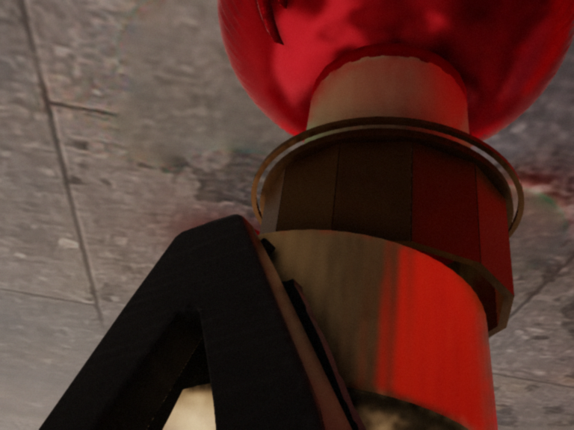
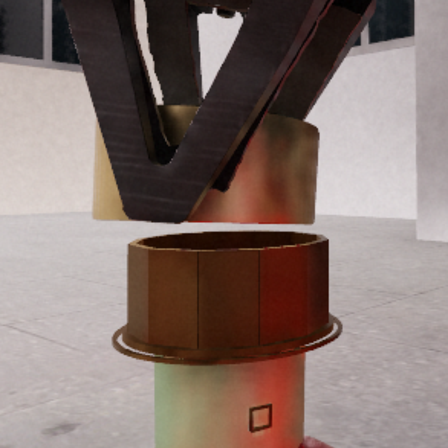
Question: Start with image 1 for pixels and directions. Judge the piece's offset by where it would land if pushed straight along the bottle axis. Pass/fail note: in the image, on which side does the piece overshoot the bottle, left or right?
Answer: Left
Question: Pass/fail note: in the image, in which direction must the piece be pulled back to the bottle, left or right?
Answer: Right
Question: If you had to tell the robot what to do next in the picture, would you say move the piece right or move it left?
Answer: I'd say move it right.
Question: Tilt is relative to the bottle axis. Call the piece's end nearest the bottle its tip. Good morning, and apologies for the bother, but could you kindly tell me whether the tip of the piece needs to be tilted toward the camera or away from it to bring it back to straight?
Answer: Toward
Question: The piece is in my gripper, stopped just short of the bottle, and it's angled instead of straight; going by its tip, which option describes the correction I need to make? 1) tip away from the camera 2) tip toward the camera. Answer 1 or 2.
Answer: 2
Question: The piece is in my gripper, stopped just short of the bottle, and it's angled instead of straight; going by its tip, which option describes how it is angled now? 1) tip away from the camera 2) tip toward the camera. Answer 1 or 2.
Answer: 1
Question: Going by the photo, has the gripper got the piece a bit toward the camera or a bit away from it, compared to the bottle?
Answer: A bit toward the camera, 1 mm.
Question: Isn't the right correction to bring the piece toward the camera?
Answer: No
